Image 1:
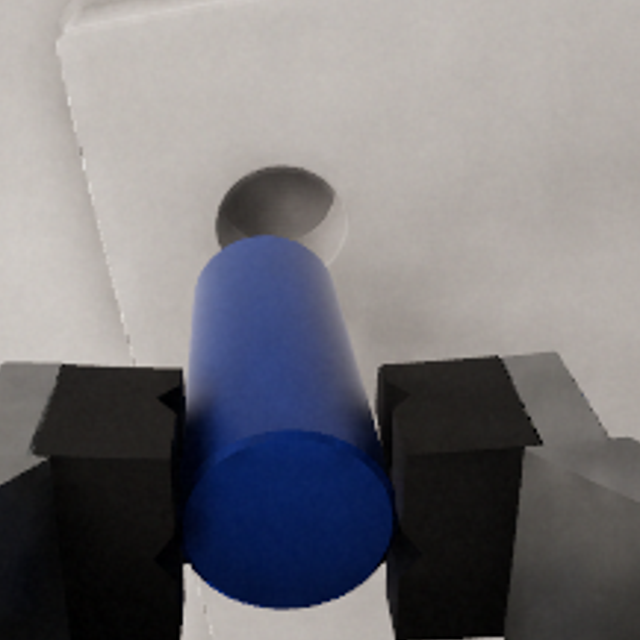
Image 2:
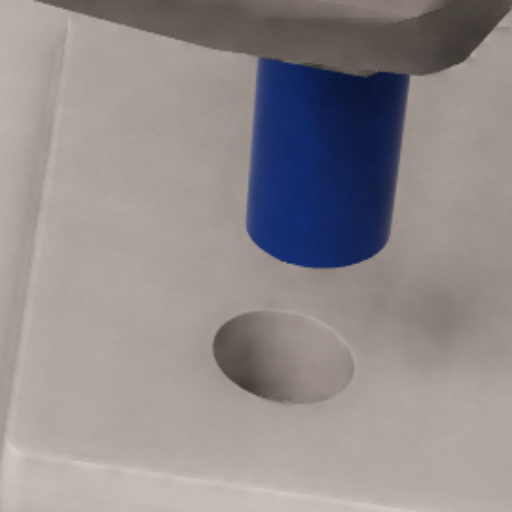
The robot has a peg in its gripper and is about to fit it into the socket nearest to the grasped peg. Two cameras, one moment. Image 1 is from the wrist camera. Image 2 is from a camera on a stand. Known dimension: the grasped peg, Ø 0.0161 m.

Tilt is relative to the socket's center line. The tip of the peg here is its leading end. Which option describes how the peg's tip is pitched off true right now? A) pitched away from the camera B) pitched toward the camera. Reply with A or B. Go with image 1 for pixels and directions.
A
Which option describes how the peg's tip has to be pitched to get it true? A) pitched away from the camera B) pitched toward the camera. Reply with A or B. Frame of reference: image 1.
B
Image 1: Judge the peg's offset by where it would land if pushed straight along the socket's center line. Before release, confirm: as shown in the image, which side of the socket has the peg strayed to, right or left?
Left
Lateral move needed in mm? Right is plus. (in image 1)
3 mm
